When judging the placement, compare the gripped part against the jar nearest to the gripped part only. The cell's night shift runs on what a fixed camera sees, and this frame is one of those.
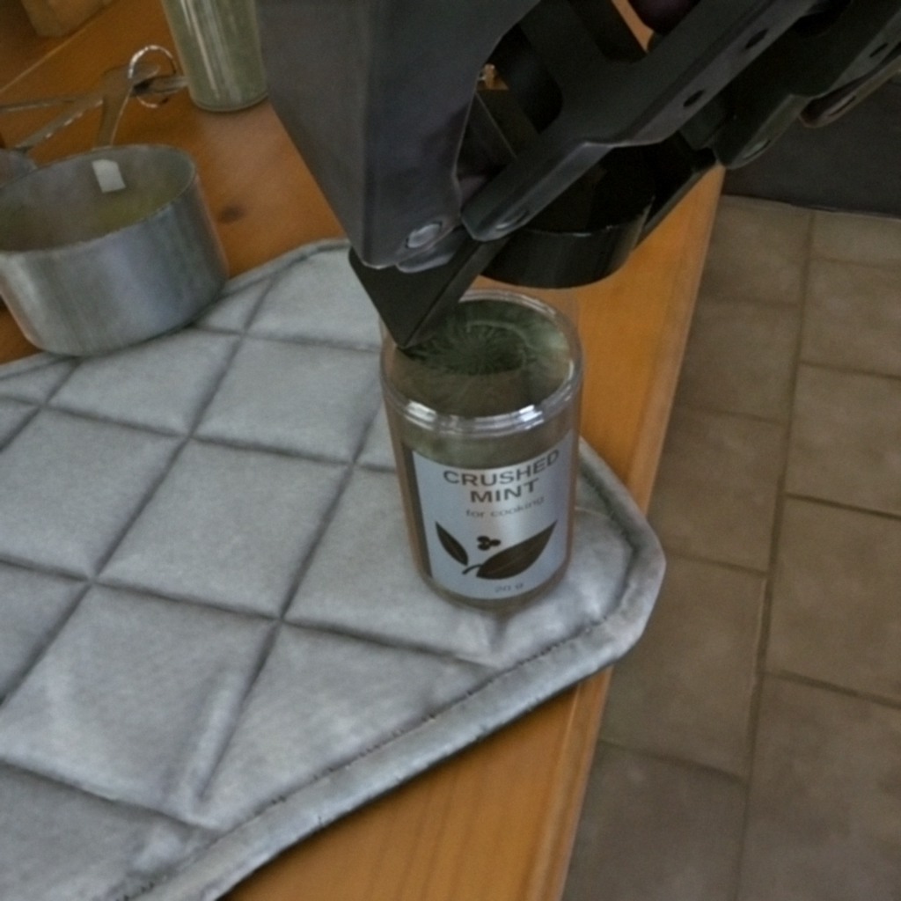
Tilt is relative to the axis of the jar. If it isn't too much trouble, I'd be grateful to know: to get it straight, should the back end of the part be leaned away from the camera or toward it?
Away

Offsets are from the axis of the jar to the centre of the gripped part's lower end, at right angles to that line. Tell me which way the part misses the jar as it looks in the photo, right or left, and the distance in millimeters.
Right, 8.8 millimeters

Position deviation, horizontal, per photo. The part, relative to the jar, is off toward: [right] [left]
Right

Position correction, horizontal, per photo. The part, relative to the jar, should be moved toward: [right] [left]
Left

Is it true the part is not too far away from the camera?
No

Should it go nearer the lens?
Yes

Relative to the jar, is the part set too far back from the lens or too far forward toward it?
Too far back from the lens, 7.0 mm.

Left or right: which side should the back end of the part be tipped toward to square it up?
Left

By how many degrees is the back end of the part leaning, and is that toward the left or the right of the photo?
14°, toward the right.

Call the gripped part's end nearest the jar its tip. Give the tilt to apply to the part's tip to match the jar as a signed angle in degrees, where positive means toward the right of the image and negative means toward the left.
+14°
